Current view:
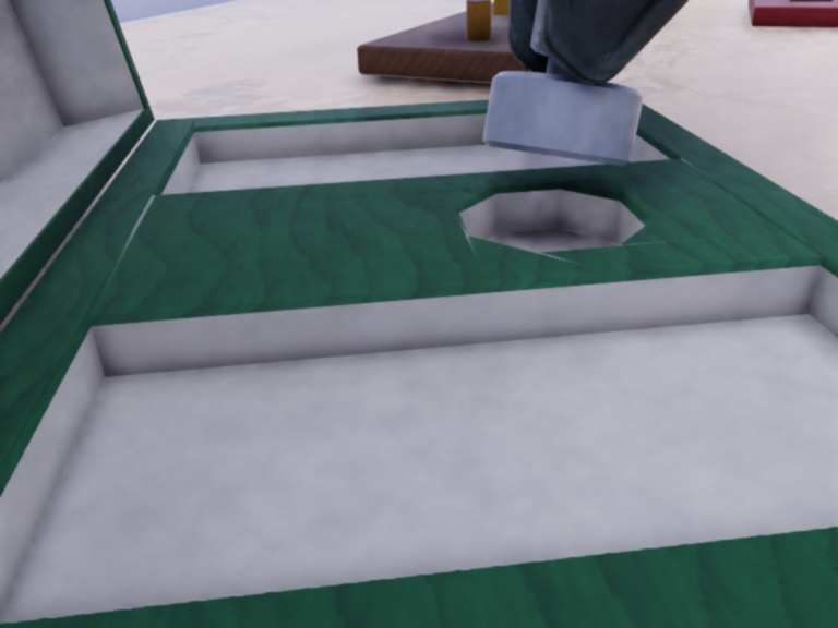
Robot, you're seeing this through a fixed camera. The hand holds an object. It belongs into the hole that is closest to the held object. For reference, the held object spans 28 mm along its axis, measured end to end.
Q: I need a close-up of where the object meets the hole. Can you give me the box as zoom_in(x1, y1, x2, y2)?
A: zoom_in(340, 0, 720, 380)
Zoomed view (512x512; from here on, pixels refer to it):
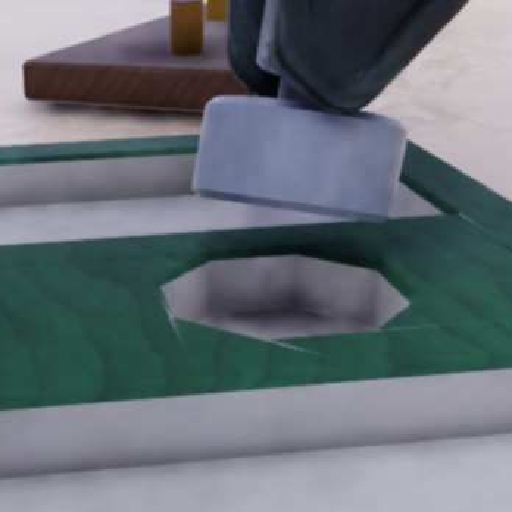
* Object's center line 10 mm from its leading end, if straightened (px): [292, 133]
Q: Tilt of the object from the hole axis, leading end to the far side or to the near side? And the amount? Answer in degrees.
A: Near side, 17°
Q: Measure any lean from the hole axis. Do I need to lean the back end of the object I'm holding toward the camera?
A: Yes.
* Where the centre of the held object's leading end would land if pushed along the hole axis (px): [286, 258]
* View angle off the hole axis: 69°
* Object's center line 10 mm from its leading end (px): [302, 131]
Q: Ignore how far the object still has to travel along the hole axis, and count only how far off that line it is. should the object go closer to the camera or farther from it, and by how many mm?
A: closer to the camera, 11 mm
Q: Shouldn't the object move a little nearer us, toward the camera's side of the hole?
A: Yes
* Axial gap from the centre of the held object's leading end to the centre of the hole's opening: 7 mm
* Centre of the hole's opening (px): [282, 287]
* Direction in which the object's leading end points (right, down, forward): [-0.14, 0.96, 0.22]
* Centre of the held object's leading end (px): [288, 210]
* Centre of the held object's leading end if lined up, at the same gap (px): [284, 236]
